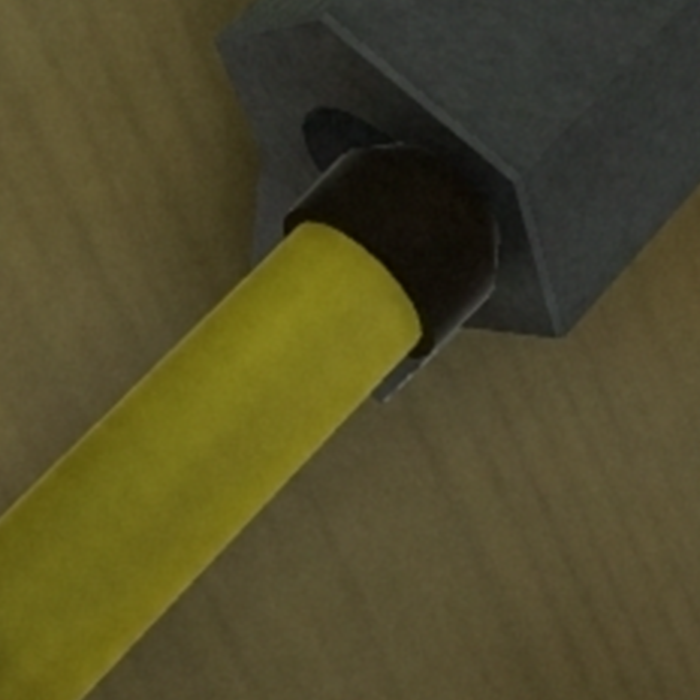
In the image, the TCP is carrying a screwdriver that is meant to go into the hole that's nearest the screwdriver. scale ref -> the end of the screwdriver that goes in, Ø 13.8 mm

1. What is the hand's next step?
Shift the screwdriver 3.9 mm to the left and 9.1 mm further from the camera. Then slide it straight in.
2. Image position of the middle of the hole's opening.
(379, 185)
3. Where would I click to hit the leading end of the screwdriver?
(441, 198)
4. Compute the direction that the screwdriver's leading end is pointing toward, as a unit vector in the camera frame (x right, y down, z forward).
[0.69, -0.62, 0.37]
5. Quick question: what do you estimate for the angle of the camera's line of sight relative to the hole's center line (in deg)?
66.7°
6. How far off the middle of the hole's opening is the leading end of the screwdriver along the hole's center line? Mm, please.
1.3 mm
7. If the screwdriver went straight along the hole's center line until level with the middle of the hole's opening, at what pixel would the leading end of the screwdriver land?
(453, 185)
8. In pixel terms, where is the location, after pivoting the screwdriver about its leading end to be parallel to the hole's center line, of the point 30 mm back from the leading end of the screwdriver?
(142, 506)
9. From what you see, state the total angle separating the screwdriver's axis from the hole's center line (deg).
1.3°
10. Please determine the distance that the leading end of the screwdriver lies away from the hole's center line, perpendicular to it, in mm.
9.9 mm
